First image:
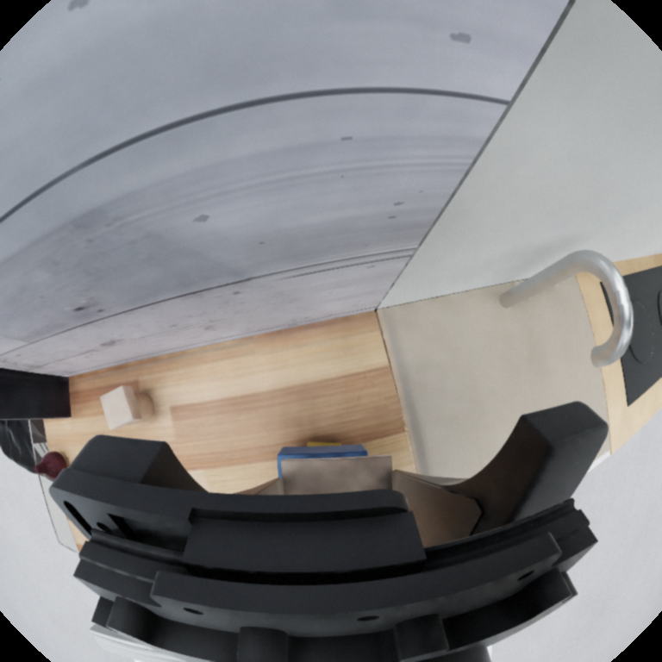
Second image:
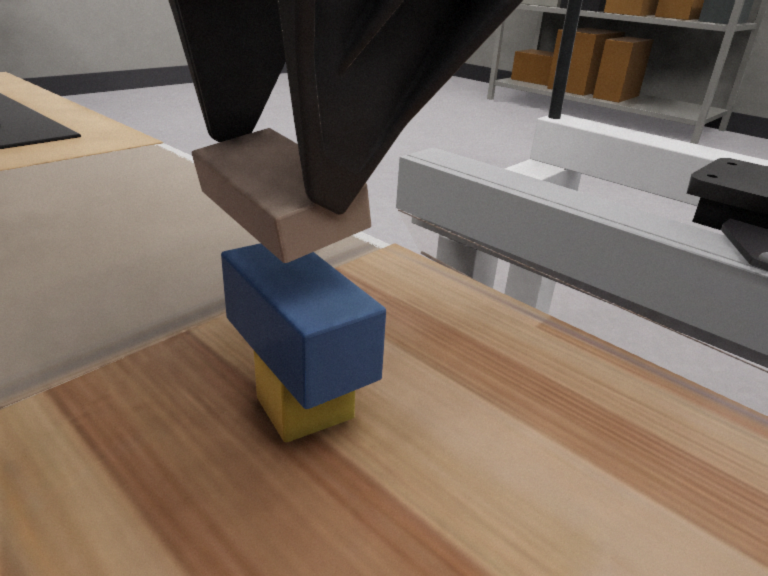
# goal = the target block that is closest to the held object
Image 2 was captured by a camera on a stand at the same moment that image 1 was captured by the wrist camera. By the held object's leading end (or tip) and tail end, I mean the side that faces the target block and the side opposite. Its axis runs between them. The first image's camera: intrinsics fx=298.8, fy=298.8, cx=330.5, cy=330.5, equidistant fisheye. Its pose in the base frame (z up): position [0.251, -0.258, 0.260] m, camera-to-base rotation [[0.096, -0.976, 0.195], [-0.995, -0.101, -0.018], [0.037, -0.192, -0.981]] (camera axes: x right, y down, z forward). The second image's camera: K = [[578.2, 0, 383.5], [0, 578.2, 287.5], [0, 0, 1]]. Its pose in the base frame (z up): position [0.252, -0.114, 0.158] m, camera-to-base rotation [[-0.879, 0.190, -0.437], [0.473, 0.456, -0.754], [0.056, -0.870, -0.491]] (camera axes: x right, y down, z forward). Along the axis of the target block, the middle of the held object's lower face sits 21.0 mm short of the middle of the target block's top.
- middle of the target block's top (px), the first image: [323, 474]
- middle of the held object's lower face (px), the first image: [337, 481]
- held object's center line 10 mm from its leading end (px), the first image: [337, 483]
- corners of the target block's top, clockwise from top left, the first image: [276, 453], [368, 450], [369, 491], [278, 494]
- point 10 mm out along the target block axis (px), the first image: [323, 478]
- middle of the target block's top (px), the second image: [297, 277]
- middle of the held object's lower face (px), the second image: [280, 207]
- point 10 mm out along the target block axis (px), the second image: [297, 248]
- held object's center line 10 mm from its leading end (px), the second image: [273, 176]
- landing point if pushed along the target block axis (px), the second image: [282, 268]
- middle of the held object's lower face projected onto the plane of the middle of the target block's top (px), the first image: [335, 471]

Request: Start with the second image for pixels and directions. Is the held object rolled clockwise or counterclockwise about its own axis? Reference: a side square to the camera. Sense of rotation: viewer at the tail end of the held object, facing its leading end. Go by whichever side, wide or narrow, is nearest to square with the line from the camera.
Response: counterclockwise

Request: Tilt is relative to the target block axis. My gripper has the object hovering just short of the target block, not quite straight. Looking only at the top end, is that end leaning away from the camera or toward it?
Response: Toward the camera.

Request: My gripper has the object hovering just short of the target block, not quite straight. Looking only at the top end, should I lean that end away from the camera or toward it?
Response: Away from the camera.

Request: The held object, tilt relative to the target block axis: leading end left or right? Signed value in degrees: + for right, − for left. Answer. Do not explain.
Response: 9

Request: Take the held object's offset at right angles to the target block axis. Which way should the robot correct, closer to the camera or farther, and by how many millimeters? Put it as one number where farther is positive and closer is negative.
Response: -6.1 mm

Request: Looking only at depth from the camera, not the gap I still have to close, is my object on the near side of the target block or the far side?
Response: It's on the far side.

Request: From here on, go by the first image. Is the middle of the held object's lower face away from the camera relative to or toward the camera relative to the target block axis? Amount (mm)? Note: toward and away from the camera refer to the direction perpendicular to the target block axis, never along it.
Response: toward, 1.0 mm

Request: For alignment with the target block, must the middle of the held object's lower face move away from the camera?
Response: yes

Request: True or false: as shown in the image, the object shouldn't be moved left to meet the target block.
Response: False

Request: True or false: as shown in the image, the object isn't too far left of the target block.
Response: True
